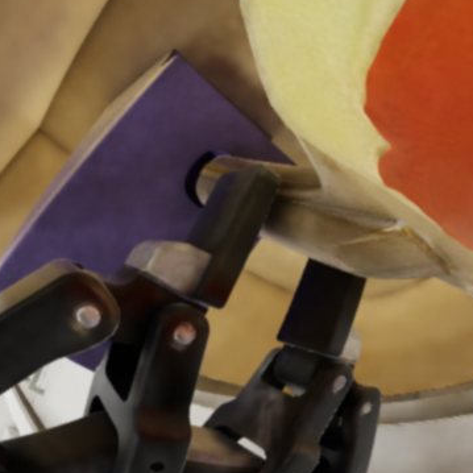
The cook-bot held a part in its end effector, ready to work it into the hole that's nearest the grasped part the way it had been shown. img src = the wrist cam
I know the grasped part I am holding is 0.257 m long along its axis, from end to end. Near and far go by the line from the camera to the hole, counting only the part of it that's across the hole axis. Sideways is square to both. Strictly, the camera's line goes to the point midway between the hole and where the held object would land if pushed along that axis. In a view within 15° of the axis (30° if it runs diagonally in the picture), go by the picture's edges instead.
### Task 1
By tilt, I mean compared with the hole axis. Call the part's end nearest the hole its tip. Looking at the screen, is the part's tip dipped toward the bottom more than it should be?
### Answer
Yes
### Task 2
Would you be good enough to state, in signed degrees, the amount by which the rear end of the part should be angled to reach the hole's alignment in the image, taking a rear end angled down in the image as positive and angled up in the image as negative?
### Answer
+1.7°
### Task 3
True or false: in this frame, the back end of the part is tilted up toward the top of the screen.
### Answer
True
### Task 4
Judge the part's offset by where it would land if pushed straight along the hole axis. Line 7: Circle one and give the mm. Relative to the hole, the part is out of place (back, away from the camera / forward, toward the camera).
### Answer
Forward, toward the camera, 2 mm
